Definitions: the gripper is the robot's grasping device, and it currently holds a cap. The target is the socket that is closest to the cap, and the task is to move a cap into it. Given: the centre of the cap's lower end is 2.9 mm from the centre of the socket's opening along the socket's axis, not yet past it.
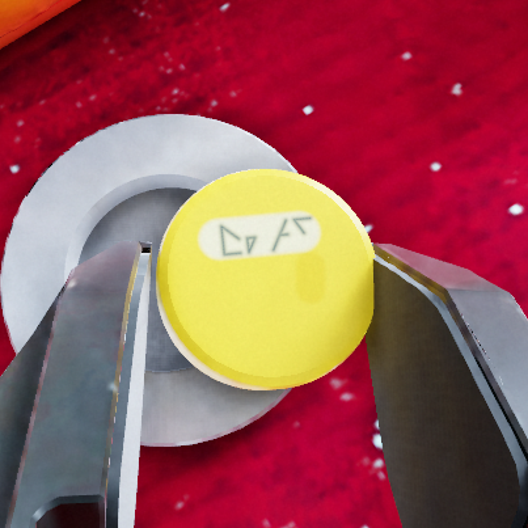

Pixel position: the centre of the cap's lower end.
(258, 285)
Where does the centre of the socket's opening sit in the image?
(162, 269)
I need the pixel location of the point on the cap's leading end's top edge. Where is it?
(255, 186)
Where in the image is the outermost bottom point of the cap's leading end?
(261, 390)
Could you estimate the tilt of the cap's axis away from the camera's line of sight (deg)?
10°
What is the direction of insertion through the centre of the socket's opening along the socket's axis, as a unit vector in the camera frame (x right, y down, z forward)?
[0.12, 0.27, 0.96]
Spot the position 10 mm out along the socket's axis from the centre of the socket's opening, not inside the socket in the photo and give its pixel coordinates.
(153, 255)
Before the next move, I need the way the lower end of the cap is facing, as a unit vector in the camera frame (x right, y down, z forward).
[0.00, 0.22, 0.97]
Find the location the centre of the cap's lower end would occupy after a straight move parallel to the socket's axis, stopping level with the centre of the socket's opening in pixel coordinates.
(258, 288)
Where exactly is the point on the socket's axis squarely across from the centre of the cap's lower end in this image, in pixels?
(160, 265)
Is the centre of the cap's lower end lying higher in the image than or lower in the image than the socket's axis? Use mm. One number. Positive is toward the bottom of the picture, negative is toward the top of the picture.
+3.4
